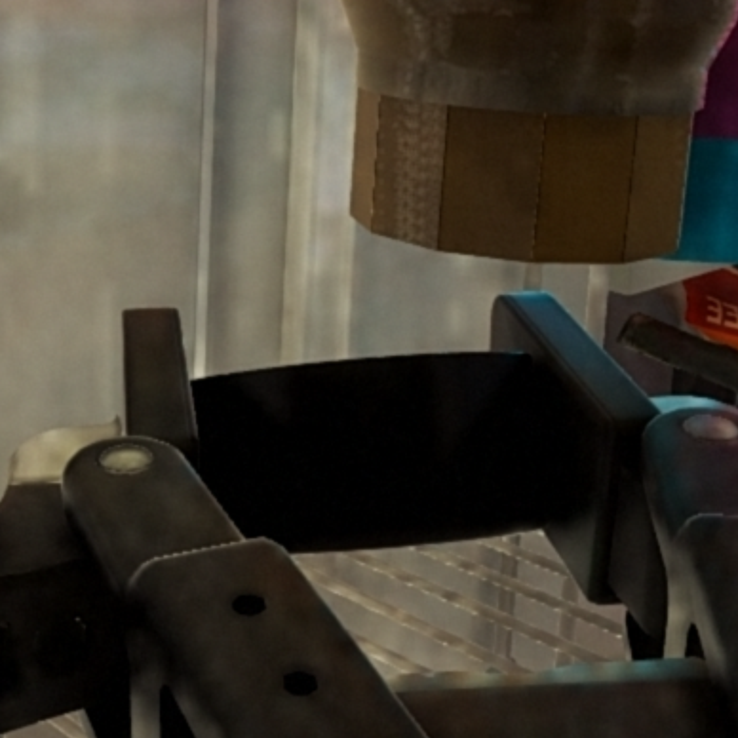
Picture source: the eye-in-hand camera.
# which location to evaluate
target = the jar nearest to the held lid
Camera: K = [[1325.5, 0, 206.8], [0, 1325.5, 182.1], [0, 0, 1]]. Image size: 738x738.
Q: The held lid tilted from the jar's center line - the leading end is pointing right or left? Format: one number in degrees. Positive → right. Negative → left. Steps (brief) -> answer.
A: Leading end at (349, 373)
10 mm back along its center line: (357, 457)
If it were straight, that would be at (343, 450)
The difference has a component of 15.9 px right
At about 8.29 px/mm, that's 15.9 / 8.29 = 1.9 mm
Its rear end leans asin(1.9 / 10) = 11° that way, so its leading end points left
Answer: -11
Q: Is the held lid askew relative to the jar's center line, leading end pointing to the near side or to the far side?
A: far side
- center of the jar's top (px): (513, 227)
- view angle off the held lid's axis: 86°
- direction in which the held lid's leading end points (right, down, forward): [-0.08, -0.97, 0.22]
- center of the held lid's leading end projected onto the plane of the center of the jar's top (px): (360, 216)
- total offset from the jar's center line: 18.0 mm
